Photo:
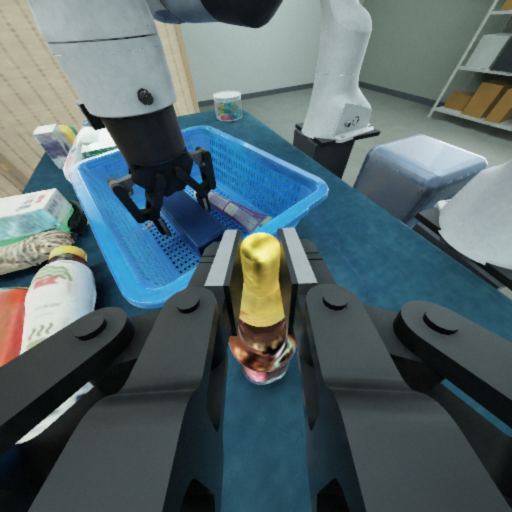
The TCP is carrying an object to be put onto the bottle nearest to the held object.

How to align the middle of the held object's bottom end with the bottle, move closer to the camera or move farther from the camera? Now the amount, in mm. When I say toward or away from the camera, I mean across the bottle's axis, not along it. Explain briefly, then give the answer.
Bottom at (261, 296), bottle at (261, 312)
Gap along the axis ≈ 12.4 mm
Pushed straight on, it lands at (261, 305)
Its miss has a component of 7.6 px farther from the camera
Scale that way ≈ 1.55 px/mm
Offset = 7.6 / 1.55 = 4.9 mm
So: closer, 4.9 mm
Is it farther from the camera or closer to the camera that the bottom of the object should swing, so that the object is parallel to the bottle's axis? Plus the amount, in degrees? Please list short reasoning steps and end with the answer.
Bottom at (261, 296)
30 mm back along its center line: (260, 267)
If it were straight, that would be at (260, 267)
The difference has a component of 0.2 px closer to the camera
At about 1.84 px/mm, that's 0.2 / 1.84 = 0.1 mm
Its top leans asin(0.1 / 30) = 0° that way
So: 0°
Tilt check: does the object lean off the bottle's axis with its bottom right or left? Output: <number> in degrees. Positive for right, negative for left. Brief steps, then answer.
Bottom at (261, 296)
30 mm back along its center line: (260, 267)
If it were straight, that would be at (260, 267)
The difference has a component of 0.5 px right
At about 2.21 px/mm, that's 0.5 / 2.21 = 0.2 mm
Its top leans asin(0.2 / 30) = 0° that way
So: 0
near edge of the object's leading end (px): (262, 327)
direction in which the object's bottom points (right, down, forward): [0.03, 0.60, 0.80]
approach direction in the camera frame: [0.04, 0.61, 0.79]
